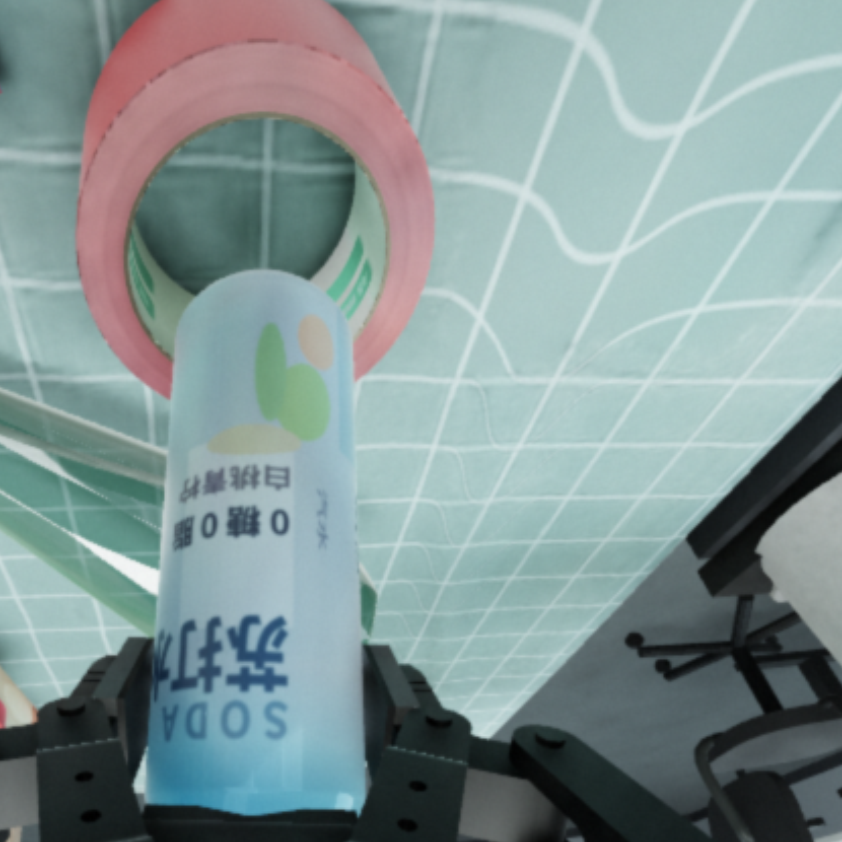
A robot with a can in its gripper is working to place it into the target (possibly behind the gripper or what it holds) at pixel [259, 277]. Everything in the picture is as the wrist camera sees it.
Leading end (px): [264, 329]
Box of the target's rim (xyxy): [128, 119, 385, 386]
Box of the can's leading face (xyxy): [189, 265, 339, 379]
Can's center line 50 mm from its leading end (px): [261, 479]
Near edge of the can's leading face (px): [249, 265]
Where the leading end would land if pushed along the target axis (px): [261, 311]
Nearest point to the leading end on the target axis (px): [262, 294]
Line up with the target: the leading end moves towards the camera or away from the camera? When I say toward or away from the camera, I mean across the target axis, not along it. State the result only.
Towards
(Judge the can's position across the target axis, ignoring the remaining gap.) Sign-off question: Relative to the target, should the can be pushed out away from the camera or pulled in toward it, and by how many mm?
In toward the camera, 10.3 mm
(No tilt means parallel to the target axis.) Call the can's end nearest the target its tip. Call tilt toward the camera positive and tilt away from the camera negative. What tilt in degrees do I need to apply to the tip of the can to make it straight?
-12.9°
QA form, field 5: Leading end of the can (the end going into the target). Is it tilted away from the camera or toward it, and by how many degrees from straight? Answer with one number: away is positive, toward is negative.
-12.9°
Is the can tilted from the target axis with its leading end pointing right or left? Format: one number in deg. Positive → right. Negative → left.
9.5
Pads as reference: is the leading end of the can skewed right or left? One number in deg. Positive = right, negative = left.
-0.7
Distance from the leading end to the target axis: 10.3 mm
